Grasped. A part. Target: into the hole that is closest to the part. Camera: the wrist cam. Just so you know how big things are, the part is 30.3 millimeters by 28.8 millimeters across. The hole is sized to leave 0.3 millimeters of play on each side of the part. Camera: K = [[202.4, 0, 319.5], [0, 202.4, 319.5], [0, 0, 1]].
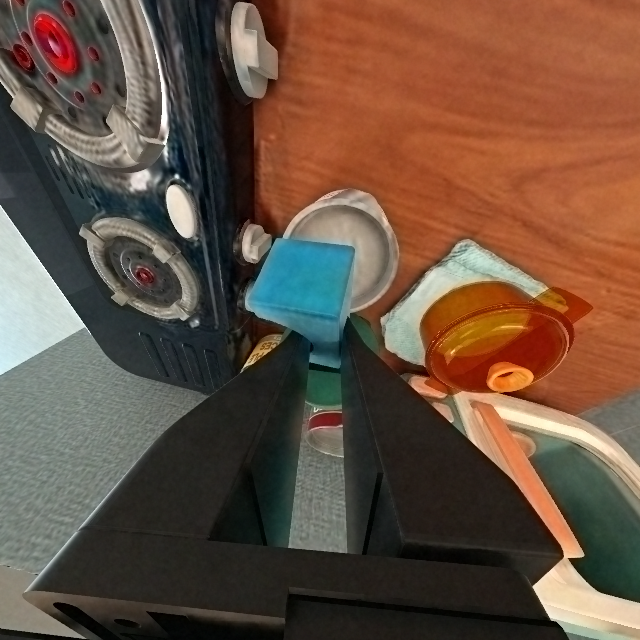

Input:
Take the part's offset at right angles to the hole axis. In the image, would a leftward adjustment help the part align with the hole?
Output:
No
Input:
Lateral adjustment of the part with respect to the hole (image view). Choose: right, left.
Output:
Right
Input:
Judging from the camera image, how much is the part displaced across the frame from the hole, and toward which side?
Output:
3.4 mm toward the left
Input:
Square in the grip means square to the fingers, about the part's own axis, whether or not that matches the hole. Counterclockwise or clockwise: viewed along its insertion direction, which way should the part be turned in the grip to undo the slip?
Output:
It should be turned counterclockwise in the grip.
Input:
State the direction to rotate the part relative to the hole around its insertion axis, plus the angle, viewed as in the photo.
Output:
counterclockwise, 5°
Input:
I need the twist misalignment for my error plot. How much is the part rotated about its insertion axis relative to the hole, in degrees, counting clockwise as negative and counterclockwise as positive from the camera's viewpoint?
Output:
-5°
